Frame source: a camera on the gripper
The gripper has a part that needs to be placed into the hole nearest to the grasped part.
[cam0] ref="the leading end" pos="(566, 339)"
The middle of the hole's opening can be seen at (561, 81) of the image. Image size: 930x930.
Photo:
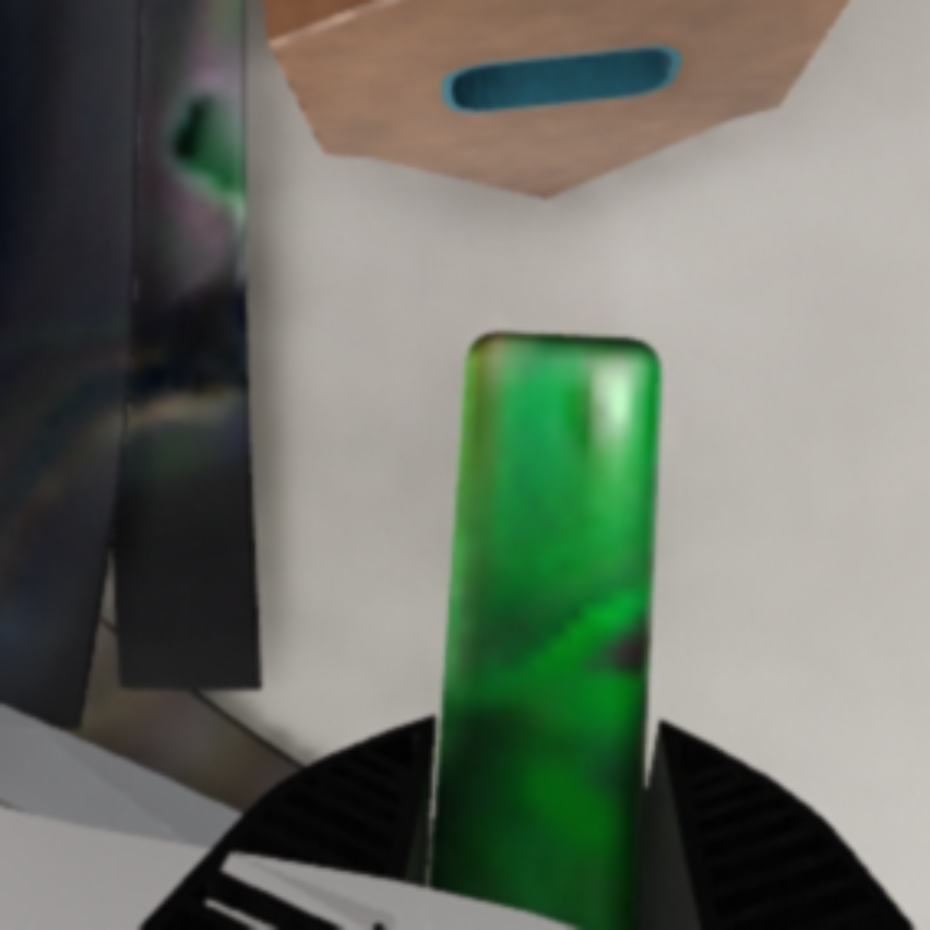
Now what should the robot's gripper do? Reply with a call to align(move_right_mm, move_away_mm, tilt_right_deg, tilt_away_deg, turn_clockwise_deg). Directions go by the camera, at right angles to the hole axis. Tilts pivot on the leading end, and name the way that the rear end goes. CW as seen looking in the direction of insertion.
align(3.1, 0.2, 11, 6, 6)
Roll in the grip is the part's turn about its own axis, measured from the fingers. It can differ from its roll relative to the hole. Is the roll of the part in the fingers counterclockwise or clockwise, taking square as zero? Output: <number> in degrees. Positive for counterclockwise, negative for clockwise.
7
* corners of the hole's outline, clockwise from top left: (449, 69), (678, 45), (661, 91), (454, 113)
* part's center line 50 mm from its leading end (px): (535, 775)
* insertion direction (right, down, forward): [-0.12, -0.99, 0.05]
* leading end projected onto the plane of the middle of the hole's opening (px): (535, 84)
